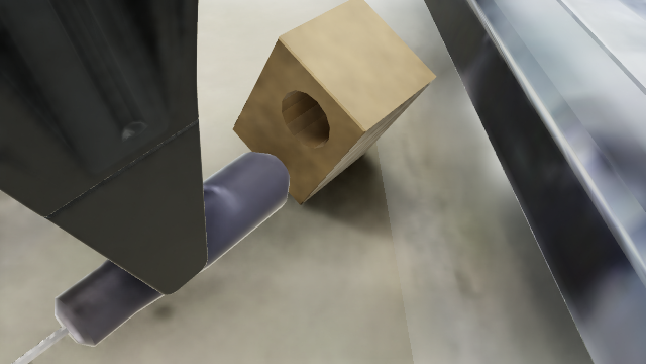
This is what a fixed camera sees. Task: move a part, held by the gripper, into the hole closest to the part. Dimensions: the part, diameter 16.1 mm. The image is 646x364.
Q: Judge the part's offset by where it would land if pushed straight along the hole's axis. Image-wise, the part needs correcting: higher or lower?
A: Higher
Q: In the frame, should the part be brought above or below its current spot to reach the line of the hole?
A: Above
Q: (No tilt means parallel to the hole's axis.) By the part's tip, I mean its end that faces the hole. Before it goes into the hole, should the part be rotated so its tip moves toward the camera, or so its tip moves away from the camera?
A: It should be rotated so its tip moves away from the camera.
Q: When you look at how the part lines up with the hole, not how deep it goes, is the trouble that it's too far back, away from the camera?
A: No
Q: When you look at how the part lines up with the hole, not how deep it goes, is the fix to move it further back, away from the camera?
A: Yes
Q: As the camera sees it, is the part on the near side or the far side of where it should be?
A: the near side
